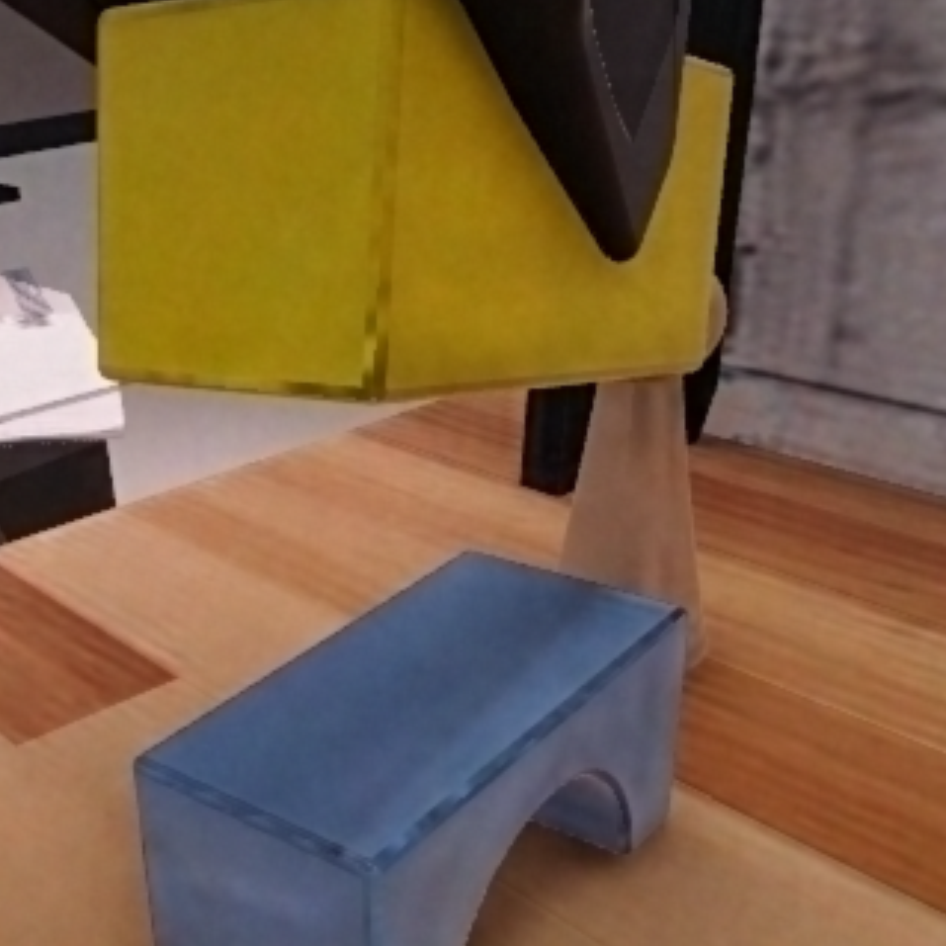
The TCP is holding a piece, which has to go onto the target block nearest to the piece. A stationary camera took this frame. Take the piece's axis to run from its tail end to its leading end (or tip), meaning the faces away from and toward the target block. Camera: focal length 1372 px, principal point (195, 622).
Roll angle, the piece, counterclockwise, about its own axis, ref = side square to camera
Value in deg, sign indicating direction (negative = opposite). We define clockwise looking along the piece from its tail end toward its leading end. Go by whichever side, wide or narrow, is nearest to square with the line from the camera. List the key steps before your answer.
Across its leading end, its midline runs from (305, 366) to (570, 386)
Square to the camera, that would run from (274, 371) to (587, 380)
So it's rolled about 32° clockwise
Final answer: -32
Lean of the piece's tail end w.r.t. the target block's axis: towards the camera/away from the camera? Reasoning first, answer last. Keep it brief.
If it were straight, the piece would be seen about 73° from end-on
It's seen about 86° from end-on
Its tail end leans 86 - 73 = 13° away from the camera, so its leading end points towards the camera
Final answer: away
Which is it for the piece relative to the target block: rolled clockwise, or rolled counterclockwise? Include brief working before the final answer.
Across its leading end, its midline runs from (305, 366) to (570, 386)
Matched to the target block, that would run from (307, 366) to (568, 387)
So it's rolled about 2° counterclockwise
Final answer: counterclockwise
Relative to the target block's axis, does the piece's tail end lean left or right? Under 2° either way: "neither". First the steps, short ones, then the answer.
Leading end at (428, 376)
20 mm back along its center line: (441, 151)
If it were straight, that would be at (428, 154)
The difference has a component of 13.8 px right
At about 11.44 px/mm, that's 13.8 / 11.44 = 1.2 mm
Its tail end leans asin(1.2 / 20) = 3° that way, so its leading end points left
Final answer: right
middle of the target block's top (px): (429, 676)
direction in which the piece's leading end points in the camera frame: [-0.02, 0.97, 0.25]
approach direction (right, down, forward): [0.08, 0.89, 0.46]
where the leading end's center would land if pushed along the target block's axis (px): (428, 678)
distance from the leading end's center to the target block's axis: 0.5 mm
